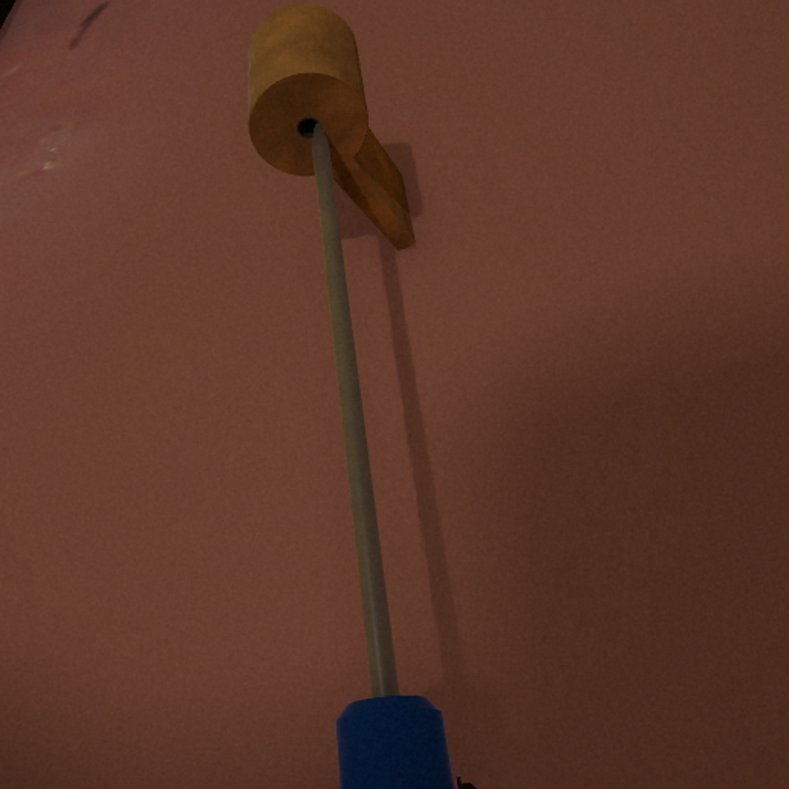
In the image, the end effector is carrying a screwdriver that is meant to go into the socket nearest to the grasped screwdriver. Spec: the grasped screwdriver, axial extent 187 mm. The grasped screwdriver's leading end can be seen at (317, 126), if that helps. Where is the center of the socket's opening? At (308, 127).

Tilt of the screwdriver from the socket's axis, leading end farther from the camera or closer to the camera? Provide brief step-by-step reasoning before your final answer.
If it were straight, the screwdriver would be seen about 35° from end-on
It's seen about 38° from end-on
Its rear end leans 38 - 35 = 3° farther from the camera, so its leading end points closer to the camera
Answer: Closer

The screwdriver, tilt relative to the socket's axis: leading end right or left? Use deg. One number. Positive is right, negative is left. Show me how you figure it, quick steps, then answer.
Leading end at (317, 126)
50 mm back along its center line: (336, 286)
If it were straight, that would be at (332, 277)
The difference has a component of 4.2 px right
At about 4.94 px/mm, that's 4.2 / 4.94 = 0.9 mm
Its rear end leans asin(0.9 / 50) = 1° that way, so its leading end points left
Answer: -1
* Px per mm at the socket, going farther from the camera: 3.6
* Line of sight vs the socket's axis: 35°
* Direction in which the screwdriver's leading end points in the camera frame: [-0.07, -0.85, 0.53]

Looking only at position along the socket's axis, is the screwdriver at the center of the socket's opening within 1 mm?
Yes
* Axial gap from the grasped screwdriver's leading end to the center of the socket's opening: 0.2 mm
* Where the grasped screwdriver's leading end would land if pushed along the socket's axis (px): (317, 125)
